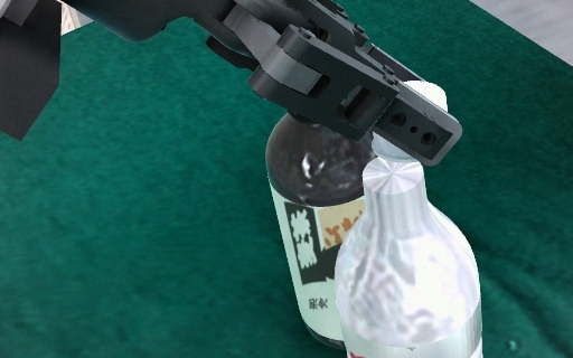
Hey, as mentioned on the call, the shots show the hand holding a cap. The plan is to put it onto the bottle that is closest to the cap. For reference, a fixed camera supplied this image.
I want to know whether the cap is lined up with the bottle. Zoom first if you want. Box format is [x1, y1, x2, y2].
[350, 60, 510, 220]
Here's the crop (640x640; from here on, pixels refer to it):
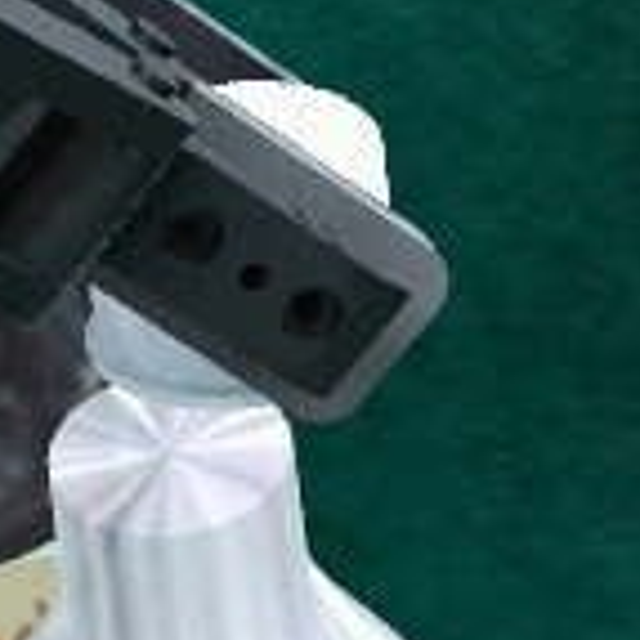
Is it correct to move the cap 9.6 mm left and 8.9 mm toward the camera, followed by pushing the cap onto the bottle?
Not yet. Swing the cap's rear end 12 degrees toward the camera, pivoting on its bottom. Then make that move, and push it straight on.
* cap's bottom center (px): (249, 328)
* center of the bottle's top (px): (169, 450)
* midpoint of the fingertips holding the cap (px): (285, 234)
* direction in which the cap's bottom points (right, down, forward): [0.16, 0.86, 0.49]
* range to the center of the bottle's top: 44.7 cm
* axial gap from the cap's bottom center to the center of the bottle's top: 8.4 mm
